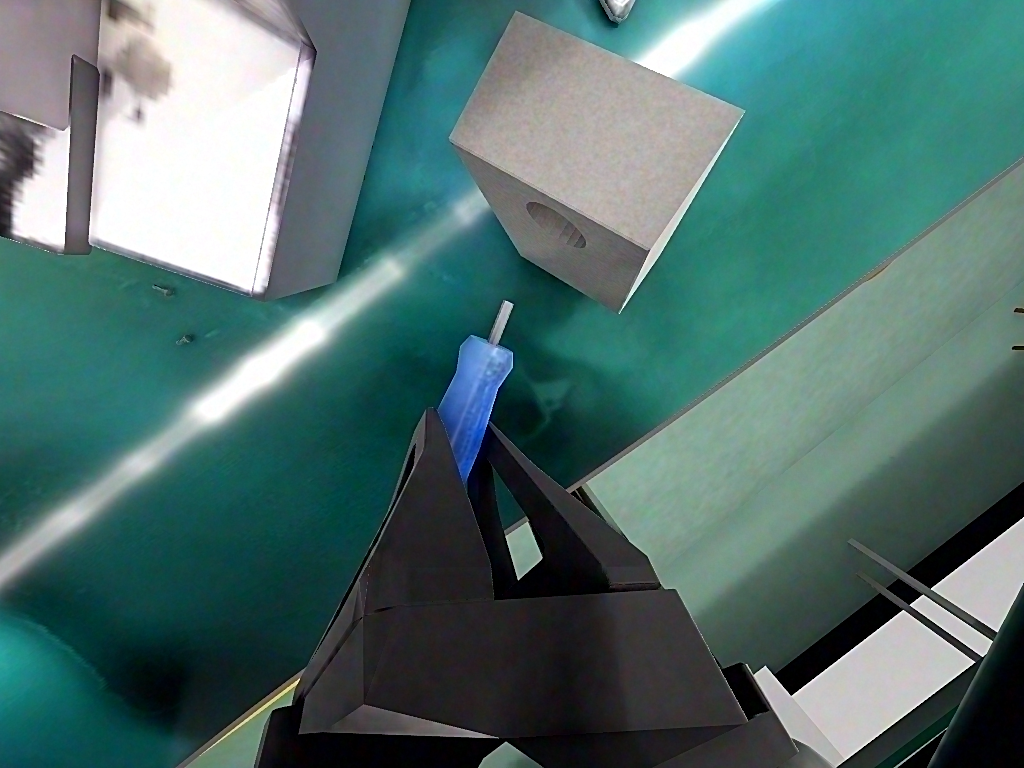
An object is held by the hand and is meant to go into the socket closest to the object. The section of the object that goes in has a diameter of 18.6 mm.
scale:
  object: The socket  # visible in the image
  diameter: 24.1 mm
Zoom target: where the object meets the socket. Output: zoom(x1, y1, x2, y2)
zoom(210, 110, 640, 540)
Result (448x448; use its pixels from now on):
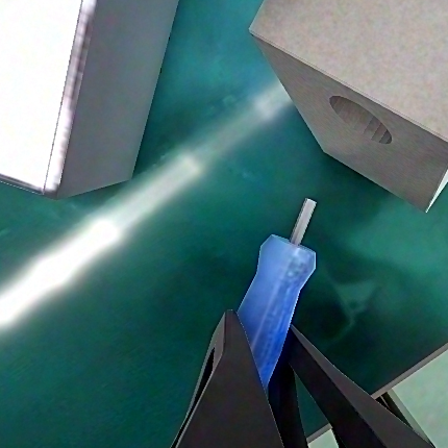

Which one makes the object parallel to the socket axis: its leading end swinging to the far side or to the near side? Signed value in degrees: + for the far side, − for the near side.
-1

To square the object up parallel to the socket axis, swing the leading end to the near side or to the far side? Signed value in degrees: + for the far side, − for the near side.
-1

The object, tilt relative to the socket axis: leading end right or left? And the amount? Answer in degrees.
10° left
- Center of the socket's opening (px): (360, 121)
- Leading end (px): (311, 200)
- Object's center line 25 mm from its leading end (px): (284, 267)
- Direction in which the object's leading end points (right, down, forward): [0.38, -0.91, -0.18]
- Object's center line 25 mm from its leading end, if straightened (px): (273, 261)
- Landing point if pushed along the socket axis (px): (359, 121)
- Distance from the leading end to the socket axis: 0.6 mm
